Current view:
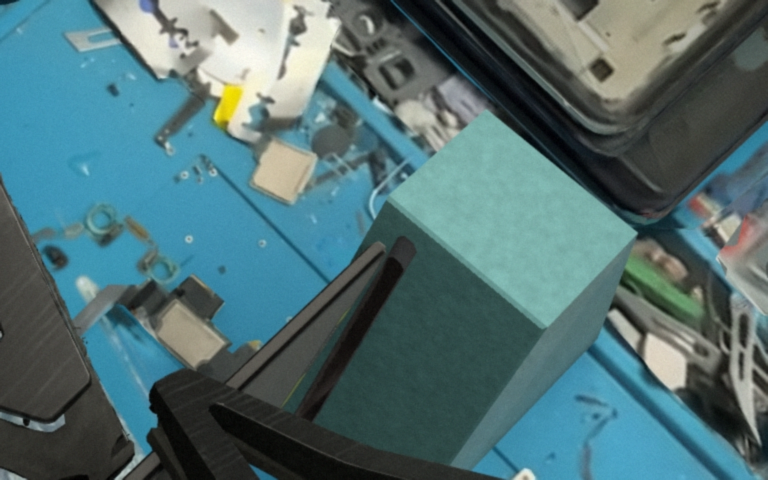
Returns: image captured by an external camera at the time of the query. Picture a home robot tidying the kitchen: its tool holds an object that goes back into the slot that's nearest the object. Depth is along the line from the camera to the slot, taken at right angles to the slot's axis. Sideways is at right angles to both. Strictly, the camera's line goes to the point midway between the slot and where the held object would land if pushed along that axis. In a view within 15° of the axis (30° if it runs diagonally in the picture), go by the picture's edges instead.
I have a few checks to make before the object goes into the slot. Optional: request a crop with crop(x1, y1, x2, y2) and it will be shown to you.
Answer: crop(170, 40, 610, 480)
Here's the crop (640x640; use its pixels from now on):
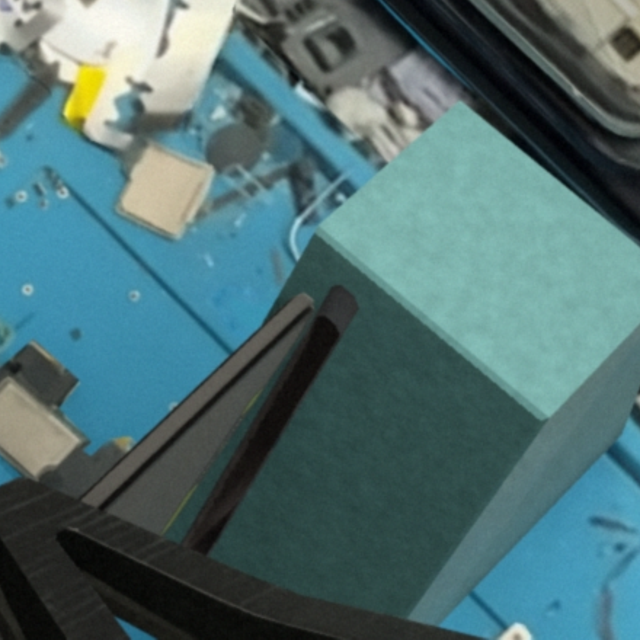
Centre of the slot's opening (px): [249, 457]
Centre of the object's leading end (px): [215, 443]
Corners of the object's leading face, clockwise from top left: [302, 293], [320, 307], [133, 582], [117, 569]
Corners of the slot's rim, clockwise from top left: [320, 312], [342, 330], [186, 588], [166, 572]
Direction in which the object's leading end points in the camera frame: [0.40, -0.38, 0.83]
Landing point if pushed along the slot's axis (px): [244, 415]
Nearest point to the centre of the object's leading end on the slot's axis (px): [220, 485]

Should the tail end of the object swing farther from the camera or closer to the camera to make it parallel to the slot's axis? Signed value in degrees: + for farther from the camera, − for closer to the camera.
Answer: 15.2

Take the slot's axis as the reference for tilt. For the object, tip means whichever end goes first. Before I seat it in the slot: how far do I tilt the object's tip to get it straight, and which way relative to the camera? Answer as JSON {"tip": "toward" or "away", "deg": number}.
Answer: {"tip": "toward", "deg": 15.2}

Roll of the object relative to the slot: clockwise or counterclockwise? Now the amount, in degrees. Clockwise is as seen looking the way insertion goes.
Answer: Clockwise, 0.3 deg

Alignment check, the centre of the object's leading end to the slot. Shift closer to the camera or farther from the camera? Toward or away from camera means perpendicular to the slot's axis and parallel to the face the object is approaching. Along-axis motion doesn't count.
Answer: Farther

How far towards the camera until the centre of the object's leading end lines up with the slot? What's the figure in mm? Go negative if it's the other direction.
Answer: -6.2
